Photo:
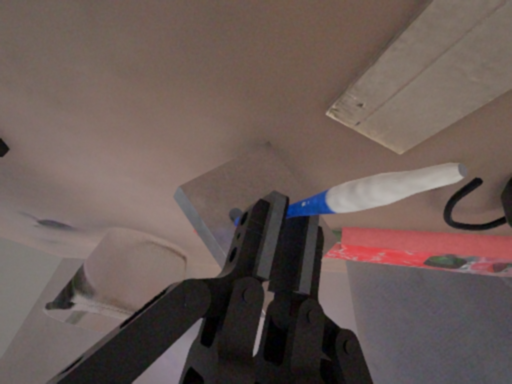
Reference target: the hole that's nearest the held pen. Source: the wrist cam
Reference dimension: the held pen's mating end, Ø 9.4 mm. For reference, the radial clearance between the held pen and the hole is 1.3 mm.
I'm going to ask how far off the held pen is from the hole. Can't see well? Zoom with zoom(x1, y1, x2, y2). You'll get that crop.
zoom(180, 180, 280, 280)
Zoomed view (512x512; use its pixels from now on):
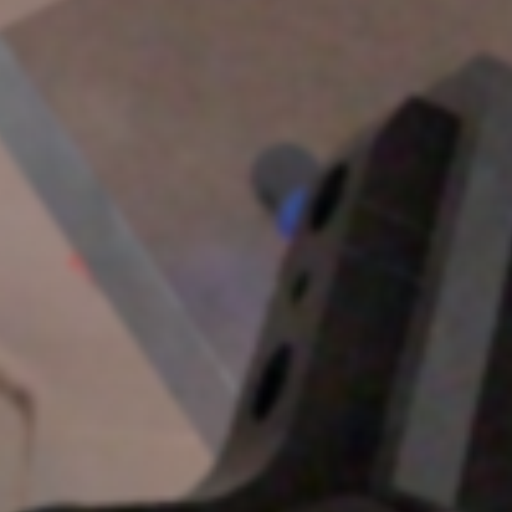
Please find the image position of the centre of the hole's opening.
(288, 181)
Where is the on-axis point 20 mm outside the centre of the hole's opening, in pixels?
(345, 140)
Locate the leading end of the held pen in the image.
(280, 225)
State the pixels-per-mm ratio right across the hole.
6.3
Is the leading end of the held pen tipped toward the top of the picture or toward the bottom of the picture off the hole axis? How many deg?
Hard to tell from this view: somewhere between 16 degrees up and 14 degrees down. A closer look or another angle would help.
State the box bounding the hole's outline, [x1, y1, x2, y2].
[251, 143, 325, 220]
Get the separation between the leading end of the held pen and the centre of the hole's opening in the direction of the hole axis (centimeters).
0.32
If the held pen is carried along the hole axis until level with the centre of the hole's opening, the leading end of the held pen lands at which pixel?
(272, 231)
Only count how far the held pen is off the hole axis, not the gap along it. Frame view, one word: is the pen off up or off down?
down
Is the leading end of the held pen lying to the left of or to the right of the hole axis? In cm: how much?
0.23 cm left
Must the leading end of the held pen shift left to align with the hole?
no
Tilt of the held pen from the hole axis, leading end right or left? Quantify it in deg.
Unclear from this view: probably between 20 degrees left and 11 degrees right. I'd look again from closer, or from another side.
